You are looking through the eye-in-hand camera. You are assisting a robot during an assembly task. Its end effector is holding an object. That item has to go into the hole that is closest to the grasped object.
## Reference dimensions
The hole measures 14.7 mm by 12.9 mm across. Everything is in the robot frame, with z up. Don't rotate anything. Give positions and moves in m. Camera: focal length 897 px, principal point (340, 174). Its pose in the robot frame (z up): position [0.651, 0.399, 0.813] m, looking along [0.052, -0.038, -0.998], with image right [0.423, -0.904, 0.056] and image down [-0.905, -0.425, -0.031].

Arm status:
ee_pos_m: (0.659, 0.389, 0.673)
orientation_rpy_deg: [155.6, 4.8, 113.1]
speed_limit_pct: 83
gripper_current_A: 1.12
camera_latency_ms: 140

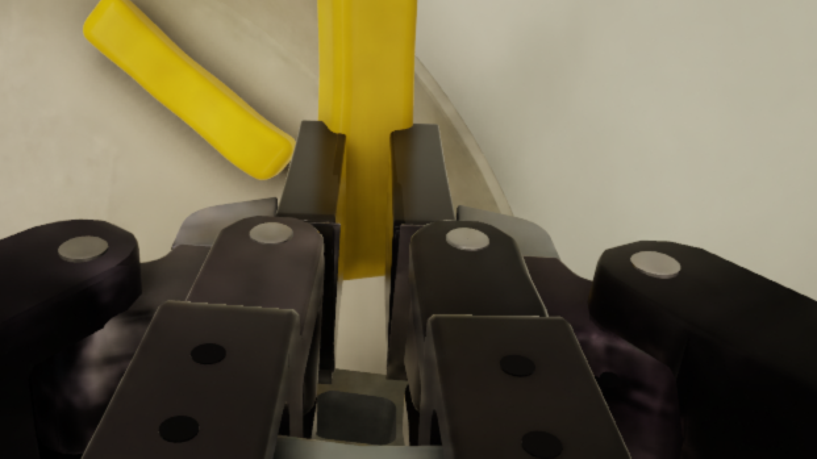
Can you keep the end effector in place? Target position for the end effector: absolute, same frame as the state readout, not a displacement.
(0.659, 0.389, 0.673)
